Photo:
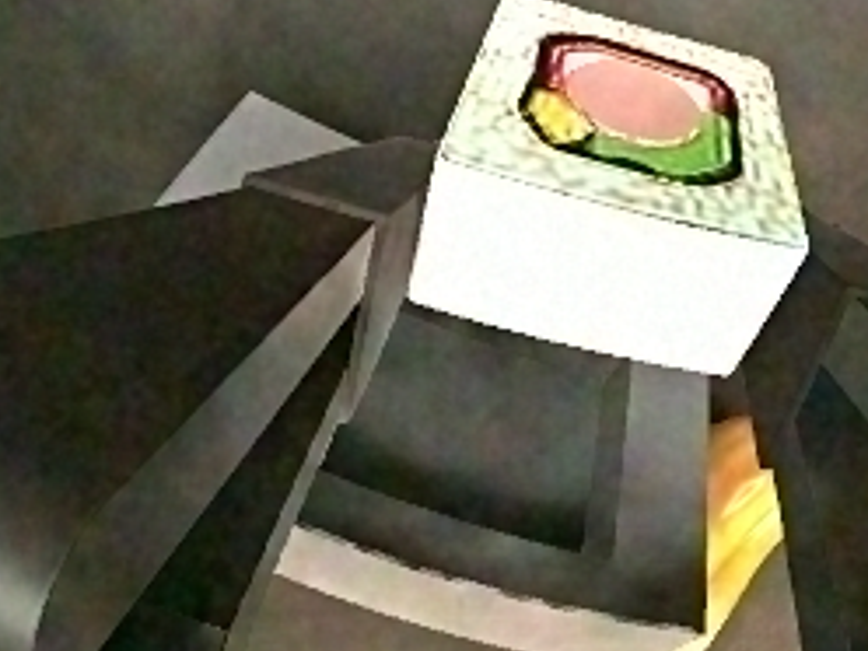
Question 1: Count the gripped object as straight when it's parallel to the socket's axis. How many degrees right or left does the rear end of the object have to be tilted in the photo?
6° right.

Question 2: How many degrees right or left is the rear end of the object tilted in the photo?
6° left.

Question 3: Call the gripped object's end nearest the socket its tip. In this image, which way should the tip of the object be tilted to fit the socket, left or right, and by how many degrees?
Left, 6 degrees

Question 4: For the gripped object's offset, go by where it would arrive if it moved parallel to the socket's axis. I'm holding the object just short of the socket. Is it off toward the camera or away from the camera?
It's off away from the camera.

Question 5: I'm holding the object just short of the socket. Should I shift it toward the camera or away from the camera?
I should shift it toward the camera.

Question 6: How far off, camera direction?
9.2 mm too far from the camera.

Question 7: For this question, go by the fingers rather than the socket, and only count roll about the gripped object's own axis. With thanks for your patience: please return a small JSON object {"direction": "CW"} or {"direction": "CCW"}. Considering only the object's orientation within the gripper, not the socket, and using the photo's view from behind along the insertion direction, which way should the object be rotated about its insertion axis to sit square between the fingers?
{"direction": "CCW"}
